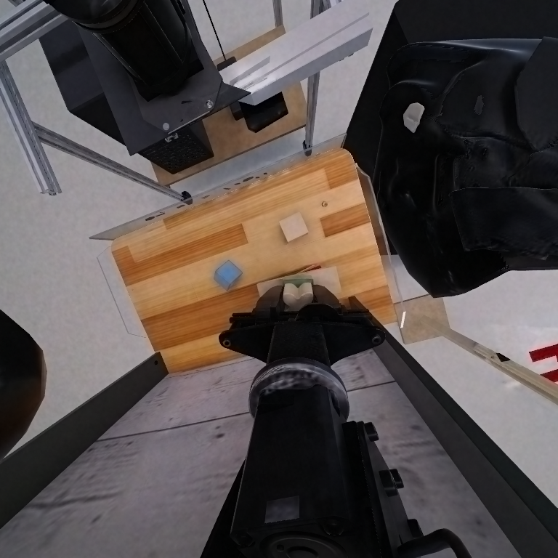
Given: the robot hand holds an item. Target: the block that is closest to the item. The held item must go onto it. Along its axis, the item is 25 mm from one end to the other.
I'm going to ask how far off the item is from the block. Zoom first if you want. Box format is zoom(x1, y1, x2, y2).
zoom(240, 240, 340, 340)
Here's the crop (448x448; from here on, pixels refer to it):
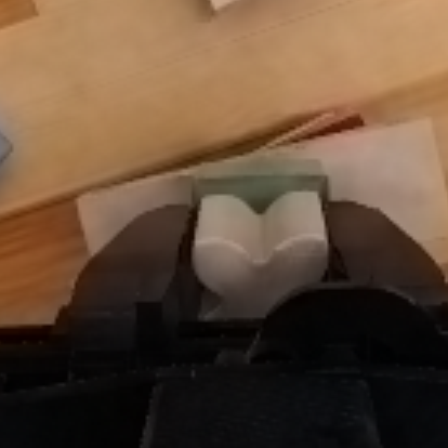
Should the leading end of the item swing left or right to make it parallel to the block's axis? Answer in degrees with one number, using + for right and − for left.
0.9
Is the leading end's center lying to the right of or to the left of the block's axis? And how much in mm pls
0.3 mm left
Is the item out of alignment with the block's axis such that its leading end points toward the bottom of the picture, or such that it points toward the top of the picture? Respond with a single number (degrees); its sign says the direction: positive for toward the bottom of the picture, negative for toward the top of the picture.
-10.3
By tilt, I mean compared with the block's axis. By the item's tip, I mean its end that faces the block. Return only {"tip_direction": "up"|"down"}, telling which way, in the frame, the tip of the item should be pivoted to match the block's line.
{"tip_direction": "down"}
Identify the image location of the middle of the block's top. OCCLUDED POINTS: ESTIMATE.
[262, 243]
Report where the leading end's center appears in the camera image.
[261, 246]
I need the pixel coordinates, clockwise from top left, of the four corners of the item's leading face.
[199, 192], [319, 188], [320, 299], [205, 300]
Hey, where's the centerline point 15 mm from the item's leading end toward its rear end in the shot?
[261, 277]
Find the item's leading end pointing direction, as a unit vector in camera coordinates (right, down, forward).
[0.09, -0.31, 0.94]
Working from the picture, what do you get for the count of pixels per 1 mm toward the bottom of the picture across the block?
4.6
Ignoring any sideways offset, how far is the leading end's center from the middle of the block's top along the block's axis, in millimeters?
Can't tell exactly from nearly end-on: about 0 to 7 mm. A side view would help.
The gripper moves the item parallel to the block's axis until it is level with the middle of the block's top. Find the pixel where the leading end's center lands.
[261, 243]
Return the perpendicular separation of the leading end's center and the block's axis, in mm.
0.3
